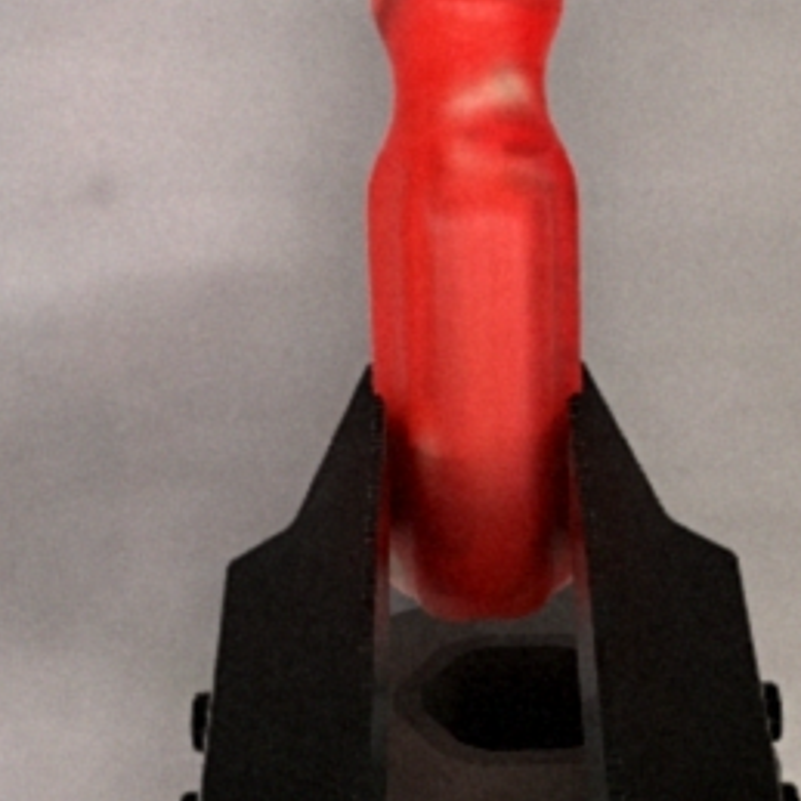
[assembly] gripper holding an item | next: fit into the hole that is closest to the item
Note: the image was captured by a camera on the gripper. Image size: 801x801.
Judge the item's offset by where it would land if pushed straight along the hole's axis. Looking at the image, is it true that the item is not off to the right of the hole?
Yes

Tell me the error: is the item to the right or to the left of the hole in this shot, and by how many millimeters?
To the left, 4.2 millimeters

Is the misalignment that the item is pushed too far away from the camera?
Yes

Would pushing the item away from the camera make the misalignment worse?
Yes

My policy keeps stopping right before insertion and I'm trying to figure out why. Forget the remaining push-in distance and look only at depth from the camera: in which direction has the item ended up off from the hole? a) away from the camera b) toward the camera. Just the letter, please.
a
